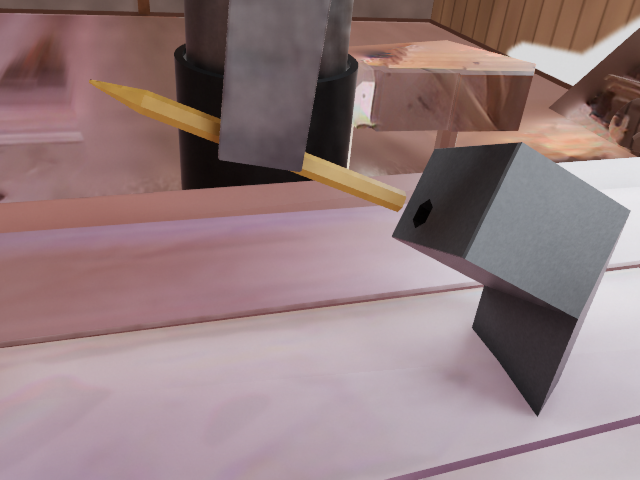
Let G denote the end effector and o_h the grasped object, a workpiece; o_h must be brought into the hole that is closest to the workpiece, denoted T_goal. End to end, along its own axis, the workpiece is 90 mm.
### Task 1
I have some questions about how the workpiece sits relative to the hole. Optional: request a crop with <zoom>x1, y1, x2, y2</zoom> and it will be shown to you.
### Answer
<zoom>310, 80, 470, 240</zoom>
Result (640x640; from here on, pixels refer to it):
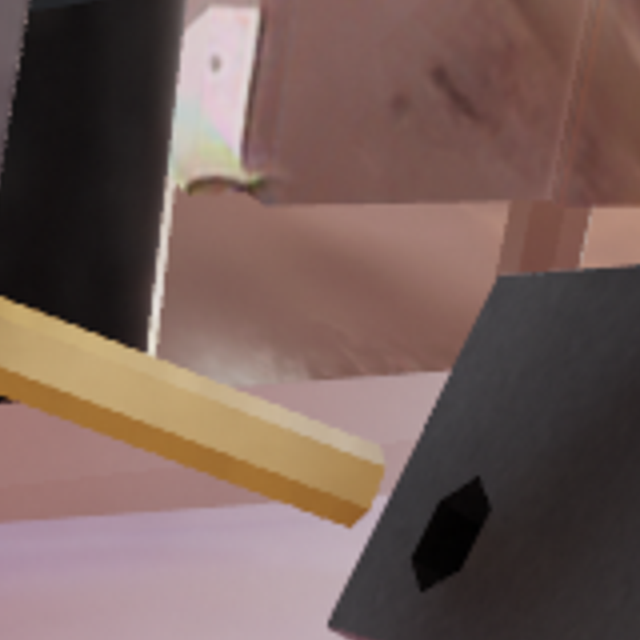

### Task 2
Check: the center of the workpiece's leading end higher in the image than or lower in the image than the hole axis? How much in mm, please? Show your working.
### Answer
Leading end at (365, 487), hole at (449, 534)
Gap along the axis ≈ 7.4 mm
Pushed straight in, it lands at (447, 532)
Its miss has a component of 0.6 px toward the top of the picture
Scale that way ≈ 13.71 px/mm
Offset = 0.6 / 13.71 = 0.0 mm
Answer: 0.0 mm

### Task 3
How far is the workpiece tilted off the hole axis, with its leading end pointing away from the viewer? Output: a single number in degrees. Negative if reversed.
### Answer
-3

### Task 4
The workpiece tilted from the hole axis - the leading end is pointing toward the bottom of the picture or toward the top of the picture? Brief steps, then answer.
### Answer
Leading end at (365, 487)
20 mm back along its center line: (114, 390)
If it were straight, that would be at (133, 360)
The difference has a component of 35.2 px toward the bottom of the picture
At about 14.29 px/mm, that's 35.2 / 14.29 = 2.5 mm
Its rear end leans asin(2.5 / 20) = 7° that way, so its leading end points toward the top of the picture
Answer: up

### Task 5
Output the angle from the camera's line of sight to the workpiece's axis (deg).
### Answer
71 deg
